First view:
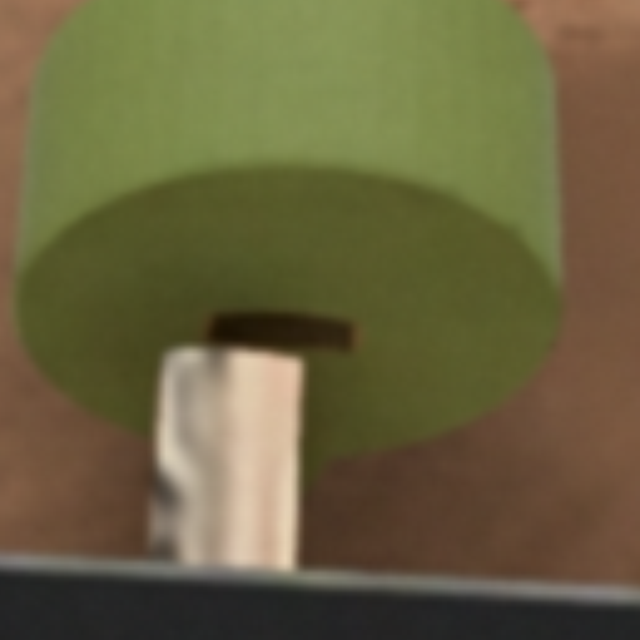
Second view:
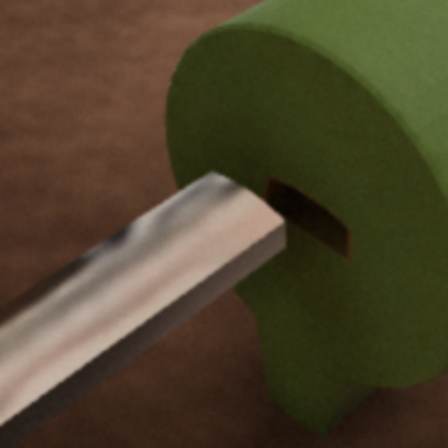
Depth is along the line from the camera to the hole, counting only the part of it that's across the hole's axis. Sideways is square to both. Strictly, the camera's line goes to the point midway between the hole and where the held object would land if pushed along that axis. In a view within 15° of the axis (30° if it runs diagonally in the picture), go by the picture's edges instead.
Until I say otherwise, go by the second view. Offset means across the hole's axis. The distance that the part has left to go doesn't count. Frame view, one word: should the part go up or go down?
down

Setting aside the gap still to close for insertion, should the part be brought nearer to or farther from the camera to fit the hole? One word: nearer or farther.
nearer

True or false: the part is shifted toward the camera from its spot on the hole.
False

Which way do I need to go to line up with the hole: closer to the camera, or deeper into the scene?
Closer to the camera.
